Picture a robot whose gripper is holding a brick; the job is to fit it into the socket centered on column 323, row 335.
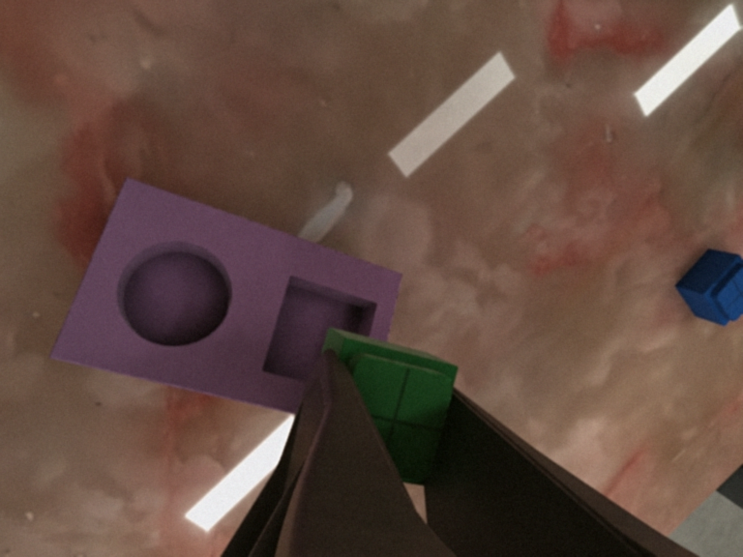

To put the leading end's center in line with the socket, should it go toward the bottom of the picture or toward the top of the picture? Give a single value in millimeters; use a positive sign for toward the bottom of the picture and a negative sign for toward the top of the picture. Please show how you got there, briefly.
Leading end at (365, 393), socket at (323, 335)
Gap along the axis ≈ 24.0 mm
Pushed straight in, it lands at (340, 389)
Its miss has a component of 55.3 px toward the bottom of the picture
Scale that way ≈ 3.02 px/mm
Offset = 55.3 / 3.02 = 18.3 mm
So: -18.3

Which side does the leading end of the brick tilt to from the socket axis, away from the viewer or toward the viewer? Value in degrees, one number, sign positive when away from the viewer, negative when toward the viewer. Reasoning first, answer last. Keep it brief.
Leading end at (365, 393)
20 mm back along its center line: (388, 415)
If it were straight, that would be at (393, 398)
The difference has a component of 5.1 px toward the viewer
At about 3.73 px/mm, that's 5.1 / 3.73 = 1.4 mm
Its back end leans asin(1.4 / 20) = 4° that way, so its leading end points away from the viewer
So: 4

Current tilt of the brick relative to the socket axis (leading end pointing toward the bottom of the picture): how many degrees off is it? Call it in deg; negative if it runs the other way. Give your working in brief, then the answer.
Leading end at (365, 393)
20 mm back along its center line: (388, 415)
If it were straight, that would be at (393, 398)
The difference has a component of 17.5 px toward the bottom of the picture
At about 4.19 px/mm, that's 17.5 / 4.19 = 4.2 mm
Its back end leans asin(4.2 / 20) = 12° that way, so its leading end points toward the top of the picture
So: -12

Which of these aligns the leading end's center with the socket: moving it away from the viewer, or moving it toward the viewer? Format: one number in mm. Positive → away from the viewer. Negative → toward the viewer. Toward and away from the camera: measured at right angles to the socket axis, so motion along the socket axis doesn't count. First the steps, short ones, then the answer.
Leading end at (365, 393), socket at (323, 335)
Gap along the axis ≈ 24.0 mm
Pushed straight in, it lands at (340, 389)
Its miss has a component of 17.0 px away from the viewer
Scale that way ≈ 2.86 px/mm
Offset = 17.0 / 2.86 = 5.9 mm
So: -5.9

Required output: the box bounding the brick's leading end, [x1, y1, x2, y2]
[296, 326, 428, 457]

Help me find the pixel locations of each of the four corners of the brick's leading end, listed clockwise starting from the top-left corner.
(328, 326), (428, 352), (400, 457), (296, 438)

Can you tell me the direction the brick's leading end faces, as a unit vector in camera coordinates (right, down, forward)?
[-0.29, -0.03, 0.96]

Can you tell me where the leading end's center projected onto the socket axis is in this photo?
(344, 329)
